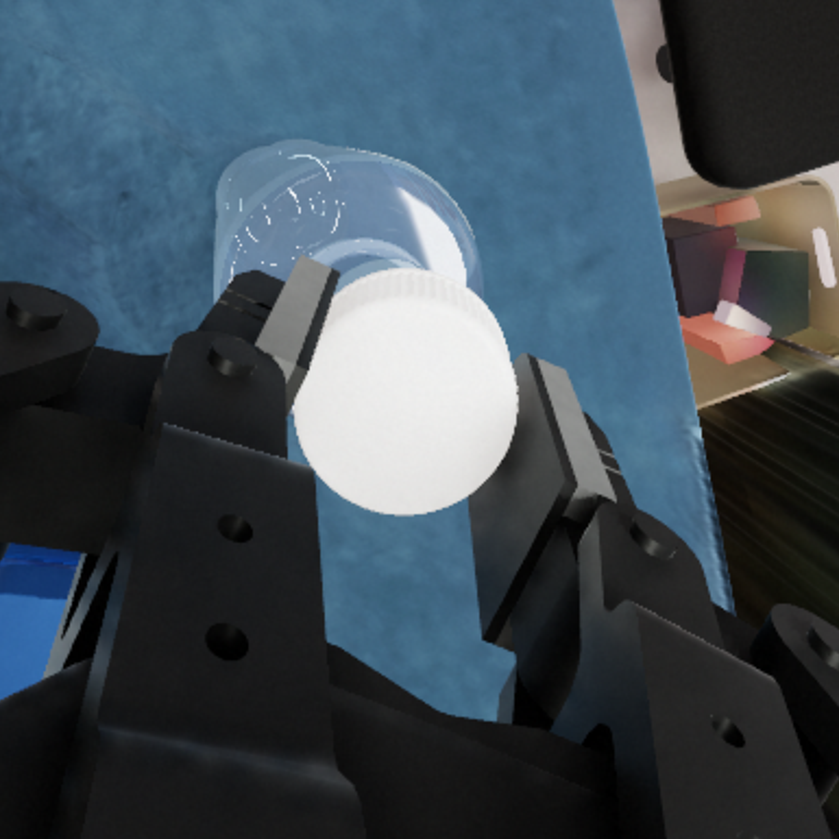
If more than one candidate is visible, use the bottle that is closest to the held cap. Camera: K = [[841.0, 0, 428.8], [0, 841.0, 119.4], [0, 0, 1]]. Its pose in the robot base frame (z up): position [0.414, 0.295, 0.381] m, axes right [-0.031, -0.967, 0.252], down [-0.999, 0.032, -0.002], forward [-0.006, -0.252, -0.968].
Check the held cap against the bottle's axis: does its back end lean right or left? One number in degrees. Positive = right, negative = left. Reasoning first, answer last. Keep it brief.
Leading end at [405, 370]
10 mm back along its center line: [405, 395]
If it were straight, that would be at [420, 390]
The difference has a component of 14.7 px left
At about 6.87 px/mm, that's 14.7 / 6.87 = 2.1 mm
Its back end leans asin(2.1 / 10) = 12° that way, so its leading end points right
Final answer: -12
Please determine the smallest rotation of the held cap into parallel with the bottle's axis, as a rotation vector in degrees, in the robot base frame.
[12, 3, 0]
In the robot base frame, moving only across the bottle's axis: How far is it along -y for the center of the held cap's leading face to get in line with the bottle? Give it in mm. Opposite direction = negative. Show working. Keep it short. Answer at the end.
Move right ≈ -0.5 mm, along [-0.03, -1.00, 0.00]
Move down in the image ≈ 0.3 mm, along [-1.00, 0.03, 0.00]
y: -0.5 × -1.0 + 0.3 × 0.03 = 0.5 mm
Final answer: -0.5
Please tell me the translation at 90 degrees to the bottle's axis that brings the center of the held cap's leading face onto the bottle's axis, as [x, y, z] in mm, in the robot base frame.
[-0.3, 0.5, 0.0]
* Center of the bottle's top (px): [362, 320]
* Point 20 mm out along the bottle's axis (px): [382, 346]
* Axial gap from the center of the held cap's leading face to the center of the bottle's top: 35.4 mm
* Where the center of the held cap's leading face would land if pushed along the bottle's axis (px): [364, 318]
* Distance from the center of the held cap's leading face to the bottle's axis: 0.6 mm
